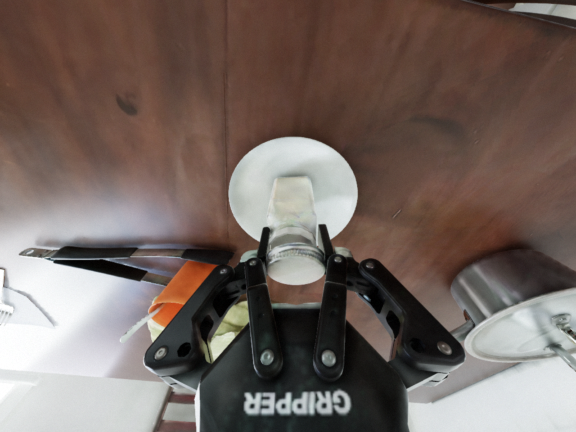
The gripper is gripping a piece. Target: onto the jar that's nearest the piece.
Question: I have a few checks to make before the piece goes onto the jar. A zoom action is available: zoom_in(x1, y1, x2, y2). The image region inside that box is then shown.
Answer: zoom_in(250, 210, 350, 310)
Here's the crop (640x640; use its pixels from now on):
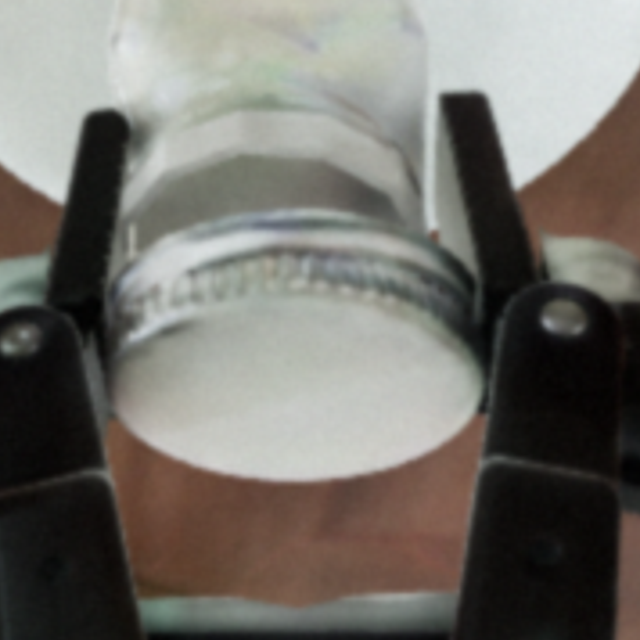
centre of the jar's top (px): (270, 266)
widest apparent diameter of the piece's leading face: 379 px
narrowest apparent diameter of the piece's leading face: 209 px
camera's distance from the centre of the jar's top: 15.1 cm
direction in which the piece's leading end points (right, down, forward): [0.02, -0.71, 0.71]
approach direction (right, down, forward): [0.03, -0.56, 0.83]
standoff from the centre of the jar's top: 7.3 mm
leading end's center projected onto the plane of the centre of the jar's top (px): (293, 275)
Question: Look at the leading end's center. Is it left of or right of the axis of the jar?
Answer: right
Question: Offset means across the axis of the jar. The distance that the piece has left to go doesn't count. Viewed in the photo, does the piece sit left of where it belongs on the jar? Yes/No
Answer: No
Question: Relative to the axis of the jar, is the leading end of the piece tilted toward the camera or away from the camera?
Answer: toward
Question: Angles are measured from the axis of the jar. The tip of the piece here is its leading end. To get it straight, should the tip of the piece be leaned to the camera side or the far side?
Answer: Lean it 11° to the far side.
